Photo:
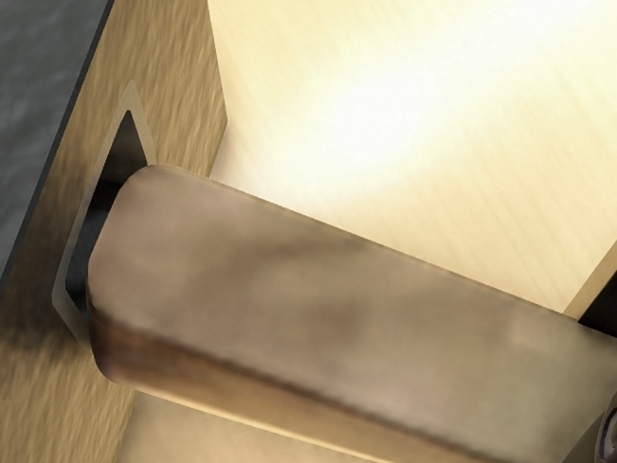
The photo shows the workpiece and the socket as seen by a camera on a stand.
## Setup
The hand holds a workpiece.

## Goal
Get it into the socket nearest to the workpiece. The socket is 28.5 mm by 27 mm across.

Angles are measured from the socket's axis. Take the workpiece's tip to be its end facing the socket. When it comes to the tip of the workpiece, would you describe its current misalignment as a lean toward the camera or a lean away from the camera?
Toward

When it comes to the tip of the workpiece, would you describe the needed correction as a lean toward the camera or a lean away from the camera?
Away

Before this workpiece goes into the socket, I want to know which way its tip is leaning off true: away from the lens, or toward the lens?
Toward the lens

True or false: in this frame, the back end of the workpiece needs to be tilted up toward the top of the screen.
True

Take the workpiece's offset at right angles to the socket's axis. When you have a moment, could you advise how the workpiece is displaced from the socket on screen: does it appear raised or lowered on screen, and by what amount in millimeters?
Lowered, 5.7 mm

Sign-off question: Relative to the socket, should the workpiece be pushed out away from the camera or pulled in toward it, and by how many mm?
Out away from the camera, 4.6 mm
